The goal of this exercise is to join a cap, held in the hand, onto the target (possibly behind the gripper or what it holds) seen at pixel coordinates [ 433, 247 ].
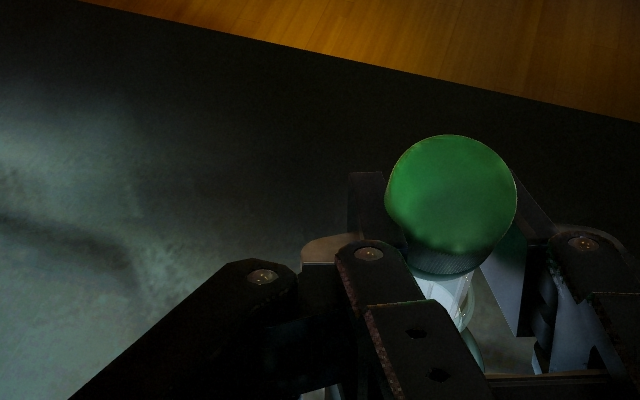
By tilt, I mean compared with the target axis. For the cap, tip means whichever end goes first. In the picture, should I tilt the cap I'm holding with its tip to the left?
No
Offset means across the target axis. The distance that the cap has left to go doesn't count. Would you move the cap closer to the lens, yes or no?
Yes
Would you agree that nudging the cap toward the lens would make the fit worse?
No
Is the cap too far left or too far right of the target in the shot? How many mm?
Left, 0.7 mm
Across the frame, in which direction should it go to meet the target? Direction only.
right
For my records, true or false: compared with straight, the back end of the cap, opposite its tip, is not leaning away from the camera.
True
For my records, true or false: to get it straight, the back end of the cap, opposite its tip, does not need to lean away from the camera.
False
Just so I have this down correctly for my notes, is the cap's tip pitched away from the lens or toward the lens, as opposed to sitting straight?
Away
